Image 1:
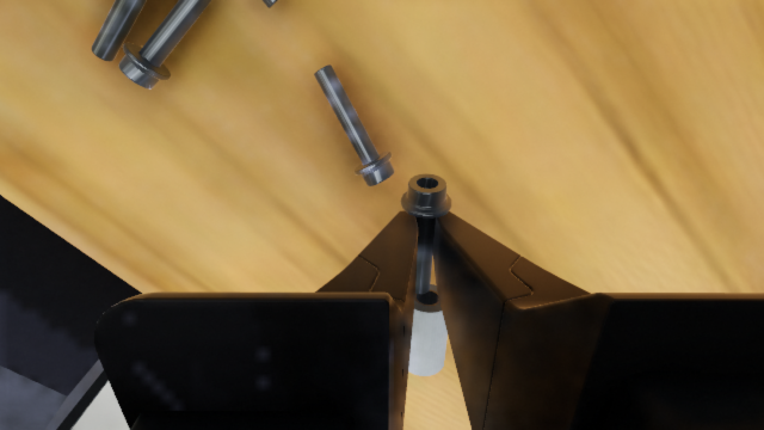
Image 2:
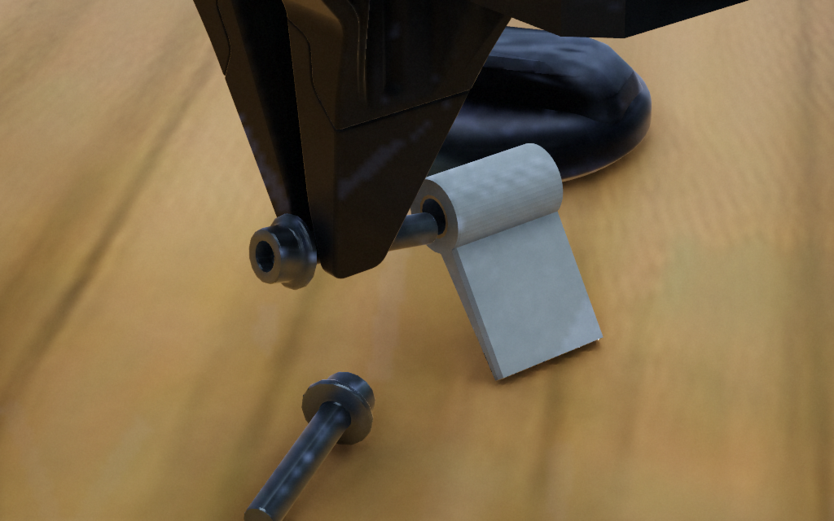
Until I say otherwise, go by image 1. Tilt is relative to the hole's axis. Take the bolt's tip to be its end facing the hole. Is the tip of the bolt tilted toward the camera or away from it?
away

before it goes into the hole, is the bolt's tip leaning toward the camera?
no

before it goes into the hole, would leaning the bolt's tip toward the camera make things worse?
no

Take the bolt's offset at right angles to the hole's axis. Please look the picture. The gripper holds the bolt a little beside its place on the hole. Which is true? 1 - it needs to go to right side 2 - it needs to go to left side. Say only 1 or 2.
1

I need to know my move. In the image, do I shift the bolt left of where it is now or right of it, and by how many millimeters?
Right of it, 2.4 mm
